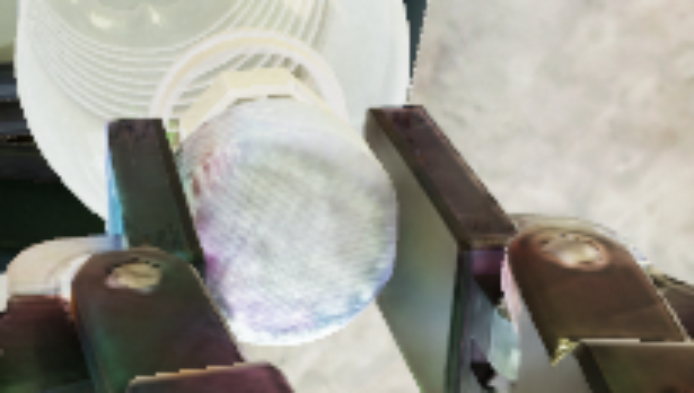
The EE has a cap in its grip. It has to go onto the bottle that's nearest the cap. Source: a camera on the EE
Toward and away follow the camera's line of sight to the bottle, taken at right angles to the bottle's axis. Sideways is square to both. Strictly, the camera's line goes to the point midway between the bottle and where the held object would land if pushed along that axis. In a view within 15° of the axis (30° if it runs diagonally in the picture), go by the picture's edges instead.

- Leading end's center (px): (268, 207)
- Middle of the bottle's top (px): (264, 159)
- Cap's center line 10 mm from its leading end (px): (285, 241)
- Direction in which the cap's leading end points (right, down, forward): [-0.06, -0.33, 0.94]
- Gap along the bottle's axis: 20.0 mm
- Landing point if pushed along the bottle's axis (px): (241, 152)
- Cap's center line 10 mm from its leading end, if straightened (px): (284, 239)
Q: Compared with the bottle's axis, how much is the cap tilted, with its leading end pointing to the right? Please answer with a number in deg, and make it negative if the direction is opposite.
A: 0
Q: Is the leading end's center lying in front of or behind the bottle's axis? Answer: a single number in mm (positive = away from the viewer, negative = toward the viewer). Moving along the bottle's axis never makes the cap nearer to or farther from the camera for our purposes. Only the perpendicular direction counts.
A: -2.2
